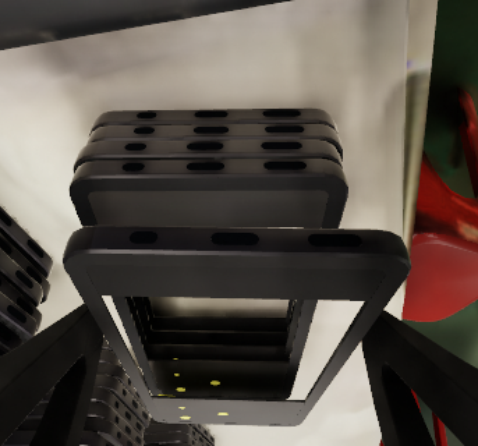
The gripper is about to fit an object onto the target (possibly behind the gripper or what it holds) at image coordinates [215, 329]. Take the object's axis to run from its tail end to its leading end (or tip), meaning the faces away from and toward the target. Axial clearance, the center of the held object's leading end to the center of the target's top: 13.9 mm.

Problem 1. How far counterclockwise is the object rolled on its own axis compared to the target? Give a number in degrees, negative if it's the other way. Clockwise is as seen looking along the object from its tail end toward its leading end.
-1
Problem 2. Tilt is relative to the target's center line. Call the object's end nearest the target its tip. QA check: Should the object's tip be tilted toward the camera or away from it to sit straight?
The tip should be tilted 5° away from the camera.
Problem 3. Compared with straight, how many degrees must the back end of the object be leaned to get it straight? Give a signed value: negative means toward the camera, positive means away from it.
-5°
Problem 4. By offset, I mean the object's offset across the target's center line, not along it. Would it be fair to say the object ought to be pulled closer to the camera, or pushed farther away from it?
pushed
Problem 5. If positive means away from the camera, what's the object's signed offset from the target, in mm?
-4.7 mm
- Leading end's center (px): [229, 357]
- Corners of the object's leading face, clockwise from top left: [59, 223], [415, 228], [298, 412], [155, 408]
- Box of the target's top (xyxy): [58, 173, 356, 402]
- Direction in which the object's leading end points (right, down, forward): [0.03, -0.80, 0.60]
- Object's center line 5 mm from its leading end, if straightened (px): [229, 370]
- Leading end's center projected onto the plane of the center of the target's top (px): [229, 323]
